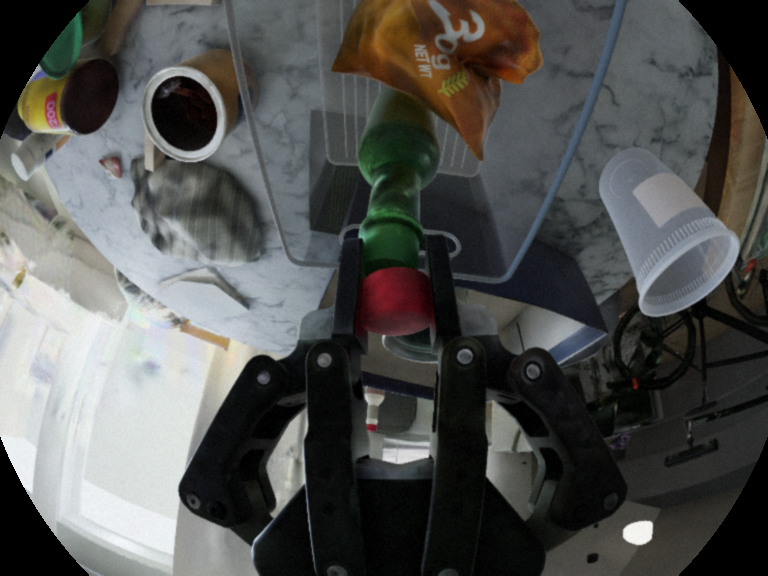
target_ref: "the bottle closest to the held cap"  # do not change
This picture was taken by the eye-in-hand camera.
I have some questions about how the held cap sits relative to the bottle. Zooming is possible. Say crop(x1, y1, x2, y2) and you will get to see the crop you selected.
crop(300, 170, 460, 330)
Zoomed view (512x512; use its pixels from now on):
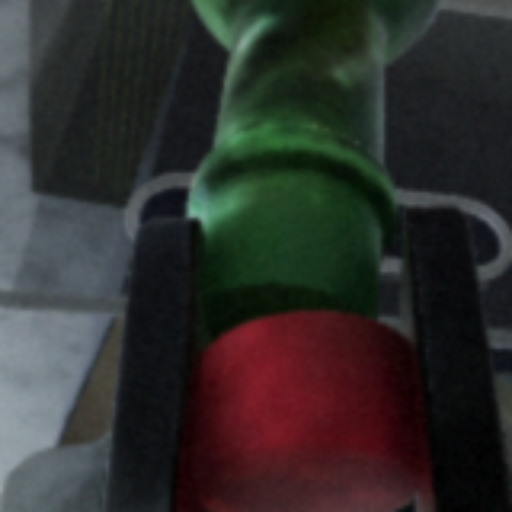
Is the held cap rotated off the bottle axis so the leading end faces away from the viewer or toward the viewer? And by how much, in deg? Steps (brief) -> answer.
Leading end at [307, 372]
10 mm back along its center line: [311, 456]
If it were straight, that would be at [301, 452]
The difference has a component of 3.9 px away from the viewer
At about 4.92 px/mm, that's 3.9 / 4.92 = 0.8 mm
Its back end leans asin(0.8 / 10) = 5° that way, so its leading end points toward the viewer
Answer: Toward, 5°
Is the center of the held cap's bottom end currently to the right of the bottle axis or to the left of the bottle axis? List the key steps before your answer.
Leading end at [307, 372], bottle at [280, 346]
Gap along the axis ≈ 3.4 mm
Pushed straight on, it lands at [309, 347]
Its miss has a component of 29.0 px to the right
Scale that way ≈ 9.11 px/mm
Offset = 29.0 / 9.11 = 3.2 mm
Answer: Right
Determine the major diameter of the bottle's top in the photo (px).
192 px
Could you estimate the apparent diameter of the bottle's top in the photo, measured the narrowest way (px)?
116 px
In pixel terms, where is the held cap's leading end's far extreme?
[301, 424]
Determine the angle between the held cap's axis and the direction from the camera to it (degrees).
60°
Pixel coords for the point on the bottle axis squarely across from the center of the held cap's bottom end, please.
[278, 371]
